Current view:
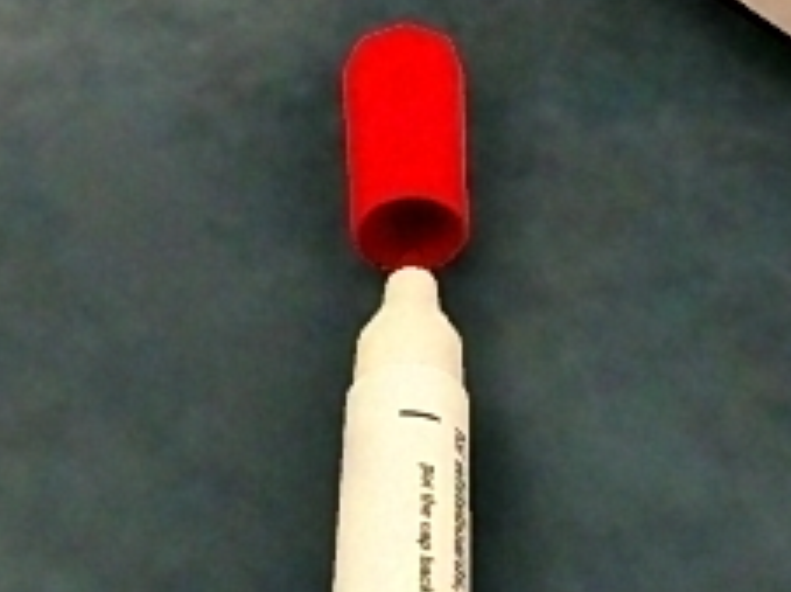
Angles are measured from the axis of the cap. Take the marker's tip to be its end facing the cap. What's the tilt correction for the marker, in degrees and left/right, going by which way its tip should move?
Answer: 3° left
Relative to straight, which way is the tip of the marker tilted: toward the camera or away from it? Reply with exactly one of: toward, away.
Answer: away
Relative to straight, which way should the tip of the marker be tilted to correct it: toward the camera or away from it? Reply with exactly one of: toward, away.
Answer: toward
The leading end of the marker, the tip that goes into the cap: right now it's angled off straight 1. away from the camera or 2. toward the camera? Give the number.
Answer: 1
